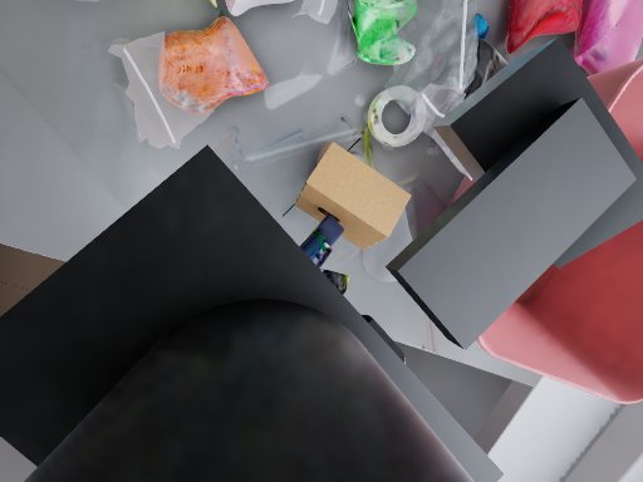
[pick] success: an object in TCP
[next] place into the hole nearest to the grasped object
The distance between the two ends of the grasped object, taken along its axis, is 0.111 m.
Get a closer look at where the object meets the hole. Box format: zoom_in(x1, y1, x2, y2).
zoom_in(260, 180, 390, 310)
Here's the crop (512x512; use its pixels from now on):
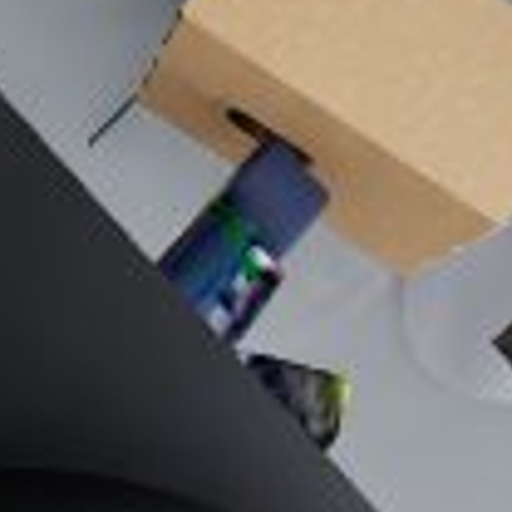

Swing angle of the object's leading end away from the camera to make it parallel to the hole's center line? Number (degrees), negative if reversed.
-10

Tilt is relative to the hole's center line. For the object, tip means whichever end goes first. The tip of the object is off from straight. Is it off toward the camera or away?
away

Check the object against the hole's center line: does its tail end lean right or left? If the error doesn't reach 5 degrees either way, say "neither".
Left

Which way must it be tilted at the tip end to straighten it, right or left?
left

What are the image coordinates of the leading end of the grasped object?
[299, 168]

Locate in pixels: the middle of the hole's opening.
[270, 139]

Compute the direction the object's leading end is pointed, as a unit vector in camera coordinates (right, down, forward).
[0.59, -0.66, 0.47]

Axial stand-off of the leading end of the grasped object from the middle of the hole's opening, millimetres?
2.5 mm

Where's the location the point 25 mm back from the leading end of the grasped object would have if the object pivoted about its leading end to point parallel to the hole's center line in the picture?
[217, 303]

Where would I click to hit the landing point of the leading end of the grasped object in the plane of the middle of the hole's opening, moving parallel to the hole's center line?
[306, 155]
